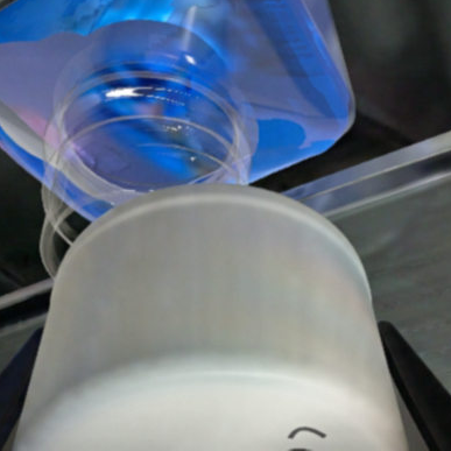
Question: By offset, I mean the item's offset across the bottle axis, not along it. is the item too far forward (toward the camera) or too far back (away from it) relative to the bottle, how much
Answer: too far forward, 11.2 mm

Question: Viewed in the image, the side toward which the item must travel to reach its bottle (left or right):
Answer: Left

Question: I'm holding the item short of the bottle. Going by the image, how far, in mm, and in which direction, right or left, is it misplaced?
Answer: 10.1 mm, right

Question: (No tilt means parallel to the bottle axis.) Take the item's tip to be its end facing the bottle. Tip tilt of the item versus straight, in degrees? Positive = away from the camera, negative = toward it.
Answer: +12°

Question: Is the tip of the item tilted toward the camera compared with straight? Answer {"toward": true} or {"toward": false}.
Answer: {"toward": false}

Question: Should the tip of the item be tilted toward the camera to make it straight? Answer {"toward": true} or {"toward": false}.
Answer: {"toward": true}
